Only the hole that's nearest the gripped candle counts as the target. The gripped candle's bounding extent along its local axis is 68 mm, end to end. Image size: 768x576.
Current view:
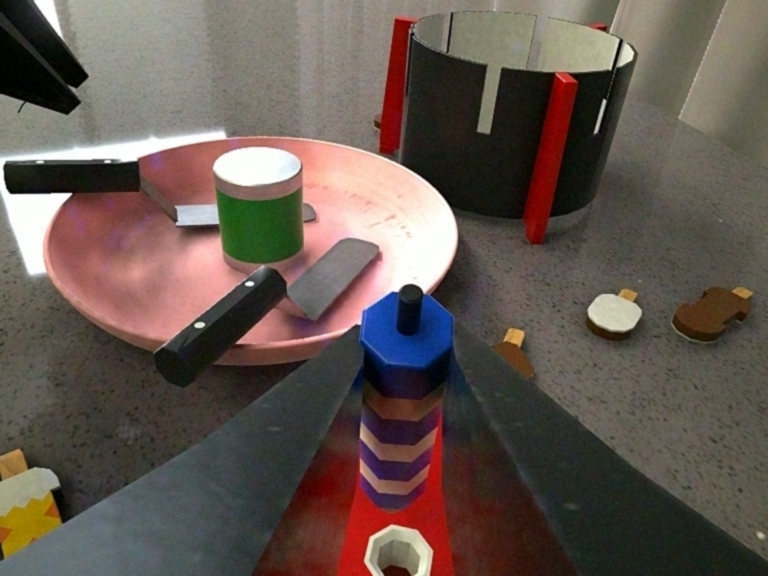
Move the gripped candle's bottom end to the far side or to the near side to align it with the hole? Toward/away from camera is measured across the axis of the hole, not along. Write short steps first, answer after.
Lower end at (390, 499), hole at (399, 556)
Gap along the axis ≈ 14.1 mm
Pushed straight in, it lands at (386, 537)
Its miss has a component of 16.5 px to the far side
Scale that way ≈ 4.31 px/mm
Offset = 16.5 / 4.31 = 3.8 mm
=> near side

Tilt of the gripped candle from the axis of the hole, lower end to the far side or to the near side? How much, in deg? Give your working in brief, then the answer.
Lower end at (390, 499)
50 mm back along its center line: (403, 371)
If it were straight, that would be at (412, 307)
The difference has a component of 56.0 px to the near side
At about 4.4 px/mm, that's 56.0 / 4.4 = 12.7 mm
Its back end leans asin(12.7 / 50) = 15° that way, so its lower end points to the far side
=> far side, 15°

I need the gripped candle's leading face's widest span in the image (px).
32 px

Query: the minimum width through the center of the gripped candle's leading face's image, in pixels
31 px

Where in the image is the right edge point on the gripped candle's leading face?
(406, 501)

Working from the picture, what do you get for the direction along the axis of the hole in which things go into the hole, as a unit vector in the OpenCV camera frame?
[-0.06, 0.80, 0.59]

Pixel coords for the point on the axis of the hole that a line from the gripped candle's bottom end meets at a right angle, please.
(404, 518)
